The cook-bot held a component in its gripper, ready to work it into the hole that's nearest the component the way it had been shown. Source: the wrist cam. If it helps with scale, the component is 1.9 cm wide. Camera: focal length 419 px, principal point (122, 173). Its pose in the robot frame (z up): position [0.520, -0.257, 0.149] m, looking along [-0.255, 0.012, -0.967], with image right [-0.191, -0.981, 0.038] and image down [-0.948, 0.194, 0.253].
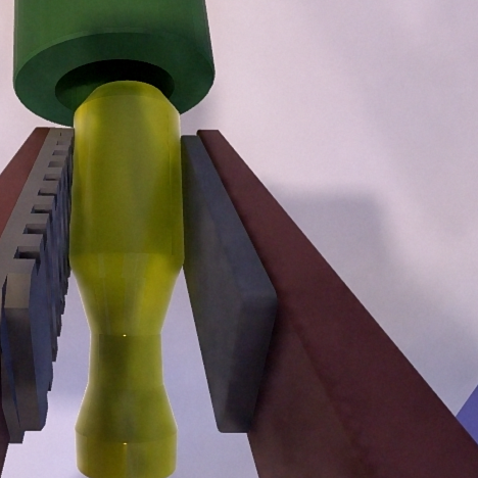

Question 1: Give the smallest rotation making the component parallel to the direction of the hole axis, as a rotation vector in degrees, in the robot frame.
[2, -1, 3]

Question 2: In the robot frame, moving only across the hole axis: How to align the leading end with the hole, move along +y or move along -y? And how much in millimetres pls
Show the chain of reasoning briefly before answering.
Move right ≈ -2.0 mm, along [-0.13, -0.99, 0.03]
Move to the far side ≈ -0.3 mm, along [-0.53, 0.04, -0.85]
y: -2.0 × -0.99 + -0.3 × 0.04 = 2.0 mm
So: +y, 2.0 mm

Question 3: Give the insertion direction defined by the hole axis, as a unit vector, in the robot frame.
[0.84, -0.12, -0.53]

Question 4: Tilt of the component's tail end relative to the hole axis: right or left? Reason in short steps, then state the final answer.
Leading end at (126, 98)
50 mm back along its center line: (127, 405)
If it were straight, that would be at (147, 403)
The difference has a component of 20.3 px left
At about 6.81 px/mm, that's 20.3 / 6.81 = 3.0 mm
Its tail end leans asin(3.0 / 50) = 3° that way, so its leading end points right
So: Left

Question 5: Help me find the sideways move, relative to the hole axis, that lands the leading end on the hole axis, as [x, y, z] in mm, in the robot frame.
[0.4, 2.0, 0.2]

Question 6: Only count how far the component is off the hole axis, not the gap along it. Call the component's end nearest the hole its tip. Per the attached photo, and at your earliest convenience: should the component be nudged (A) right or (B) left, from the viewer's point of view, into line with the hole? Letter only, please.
B

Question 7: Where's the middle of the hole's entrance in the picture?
(115, 92)

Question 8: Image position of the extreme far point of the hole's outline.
(117, 117)

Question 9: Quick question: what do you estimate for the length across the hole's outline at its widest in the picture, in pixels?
120 px

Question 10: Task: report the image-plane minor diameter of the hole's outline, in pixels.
58 px

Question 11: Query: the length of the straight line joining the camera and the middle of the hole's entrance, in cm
7.8 cm

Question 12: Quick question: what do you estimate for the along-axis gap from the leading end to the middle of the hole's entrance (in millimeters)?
1.2 mm

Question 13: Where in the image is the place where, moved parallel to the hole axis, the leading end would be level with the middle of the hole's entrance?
(126, 92)
